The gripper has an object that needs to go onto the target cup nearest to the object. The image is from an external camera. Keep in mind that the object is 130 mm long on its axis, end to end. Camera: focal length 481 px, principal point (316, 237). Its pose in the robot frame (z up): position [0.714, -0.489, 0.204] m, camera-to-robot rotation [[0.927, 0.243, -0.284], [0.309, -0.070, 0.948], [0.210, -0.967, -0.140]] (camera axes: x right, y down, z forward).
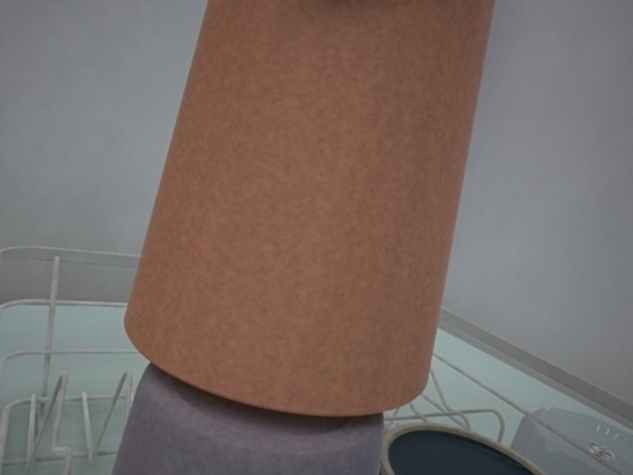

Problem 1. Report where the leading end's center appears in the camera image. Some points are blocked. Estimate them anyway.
(280, 334)
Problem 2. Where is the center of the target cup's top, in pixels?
(268, 379)
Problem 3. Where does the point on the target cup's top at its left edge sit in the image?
(152, 355)
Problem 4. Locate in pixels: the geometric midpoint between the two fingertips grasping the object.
(394, 26)
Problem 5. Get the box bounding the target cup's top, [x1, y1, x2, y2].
[145, 332, 382, 450]
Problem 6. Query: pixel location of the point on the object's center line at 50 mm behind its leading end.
(317, 167)
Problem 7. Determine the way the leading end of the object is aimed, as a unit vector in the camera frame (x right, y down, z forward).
[-0.22, 0.96, 0.15]
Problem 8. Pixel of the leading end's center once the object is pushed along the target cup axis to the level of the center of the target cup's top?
(277, 348)
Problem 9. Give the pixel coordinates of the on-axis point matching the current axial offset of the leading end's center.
(272, 363)
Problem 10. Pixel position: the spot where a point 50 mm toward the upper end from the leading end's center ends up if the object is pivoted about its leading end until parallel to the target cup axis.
(316, 166)
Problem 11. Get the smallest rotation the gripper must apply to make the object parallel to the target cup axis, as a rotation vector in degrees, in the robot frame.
[-1, -1, 0]
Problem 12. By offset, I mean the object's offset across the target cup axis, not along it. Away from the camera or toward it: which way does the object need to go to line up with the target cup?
toward
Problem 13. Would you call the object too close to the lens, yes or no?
No
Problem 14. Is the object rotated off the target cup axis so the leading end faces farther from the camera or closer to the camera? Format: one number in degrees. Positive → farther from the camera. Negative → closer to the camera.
+1
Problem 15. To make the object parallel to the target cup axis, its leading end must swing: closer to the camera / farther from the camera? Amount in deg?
Closer, 1 degree
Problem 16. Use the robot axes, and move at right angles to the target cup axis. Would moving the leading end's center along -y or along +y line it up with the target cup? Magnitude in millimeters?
-y, 20 mm
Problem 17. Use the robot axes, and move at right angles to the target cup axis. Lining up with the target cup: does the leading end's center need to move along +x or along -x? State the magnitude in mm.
+x, 6 mm
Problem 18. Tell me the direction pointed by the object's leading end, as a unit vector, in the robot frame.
[-0.01, 0.01, -1.00]
